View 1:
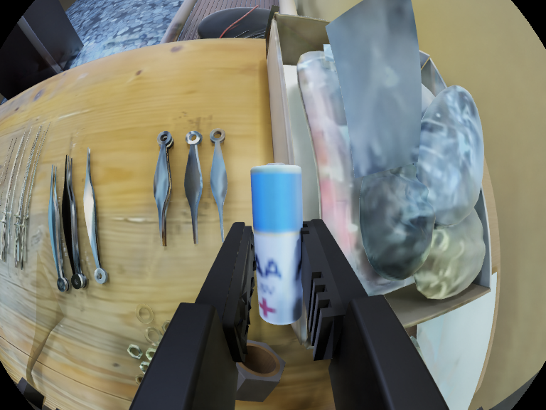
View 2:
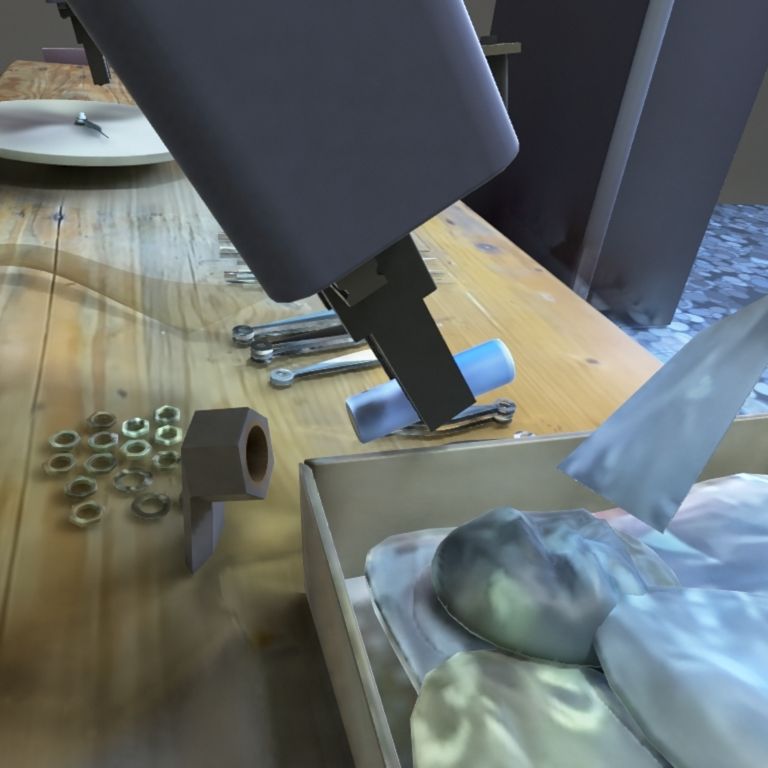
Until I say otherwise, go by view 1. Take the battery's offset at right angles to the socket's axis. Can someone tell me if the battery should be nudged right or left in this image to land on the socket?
It should be nudged right.
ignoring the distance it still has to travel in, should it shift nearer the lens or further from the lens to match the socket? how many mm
further from the lens, 8 mm
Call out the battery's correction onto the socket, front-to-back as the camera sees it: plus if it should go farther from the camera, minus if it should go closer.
+8 mm
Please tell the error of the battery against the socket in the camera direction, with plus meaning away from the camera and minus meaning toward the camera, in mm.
-8 mm
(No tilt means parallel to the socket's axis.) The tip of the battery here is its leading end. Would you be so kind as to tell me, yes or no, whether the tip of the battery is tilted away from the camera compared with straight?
Yes
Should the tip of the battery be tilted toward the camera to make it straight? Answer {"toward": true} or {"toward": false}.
{"toward": true}
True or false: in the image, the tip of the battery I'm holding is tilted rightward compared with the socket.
True
